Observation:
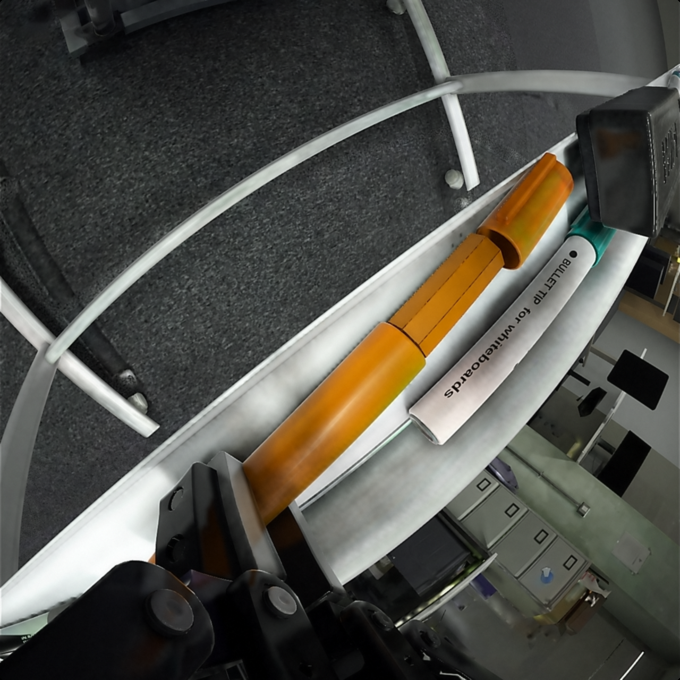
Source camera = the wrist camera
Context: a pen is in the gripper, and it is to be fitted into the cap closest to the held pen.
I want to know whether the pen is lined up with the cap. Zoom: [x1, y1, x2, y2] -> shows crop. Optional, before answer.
[350, 150, 560, 360]
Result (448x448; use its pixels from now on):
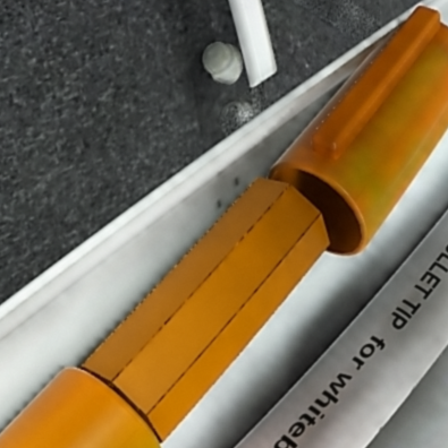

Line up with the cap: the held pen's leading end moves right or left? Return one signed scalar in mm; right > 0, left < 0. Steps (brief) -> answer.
Leading end at (286, 218), cap at (314, 211)
Gap along the axis ≈ 2.3 mm
Pushed straight in, it lands at (295, 207)
Its miss has a component of 17.6 px left
Scale that way ≈ 7.5 px/mm
Offset = 17.6 / 7.5 = 2.3 mm
So: 2.3

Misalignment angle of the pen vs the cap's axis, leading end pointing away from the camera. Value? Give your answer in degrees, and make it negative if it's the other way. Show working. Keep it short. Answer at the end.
Leading end at (286, 218)
30 mm back along its center line: (148, 374)
If it were straight, that would be at (145, 379)
The difference has a component of 4.5 px towards the camera
At about 1.75 px/mm, that's 4.5 / 1.75 = 2.6 mm
Its rear end leans asin(2.6 / 30) = 5° that way, so its leading end points away from the camera
So: 5

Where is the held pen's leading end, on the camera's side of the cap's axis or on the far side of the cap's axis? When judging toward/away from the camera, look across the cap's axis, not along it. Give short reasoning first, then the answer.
Leading end at (286, 218), cap at (314, 211)
Gap along the axis ≈ 2.3 mm
Pushed straight in, it lands at (295, 207)
Its miss has a component of 9.2 px away from the camera
Scale that way ≈ 3.71 px/mm
Offset = 9.2 / 3.71 = 2.5 mm
So: far side
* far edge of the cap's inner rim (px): (297, 231)
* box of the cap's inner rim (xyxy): [270, 168, 360, 253]
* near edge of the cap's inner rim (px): (334, 189)
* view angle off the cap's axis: 59°
